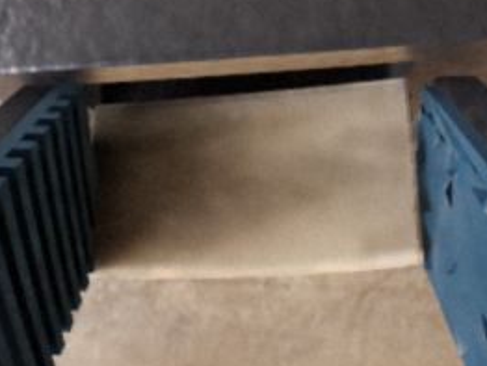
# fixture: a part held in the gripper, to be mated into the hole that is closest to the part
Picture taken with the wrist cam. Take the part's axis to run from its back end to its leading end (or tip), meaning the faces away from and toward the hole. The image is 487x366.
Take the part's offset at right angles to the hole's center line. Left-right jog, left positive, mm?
2 mm
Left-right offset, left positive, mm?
-2 mm
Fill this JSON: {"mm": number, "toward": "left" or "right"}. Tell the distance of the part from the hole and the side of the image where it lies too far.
{"mm": 2, "toward": "right"}
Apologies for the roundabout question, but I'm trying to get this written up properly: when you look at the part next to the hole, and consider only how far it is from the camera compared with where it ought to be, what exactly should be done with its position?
Move it closer to the camera
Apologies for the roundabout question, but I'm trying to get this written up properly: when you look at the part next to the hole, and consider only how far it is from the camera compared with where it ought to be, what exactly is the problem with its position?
It's too far from the camera
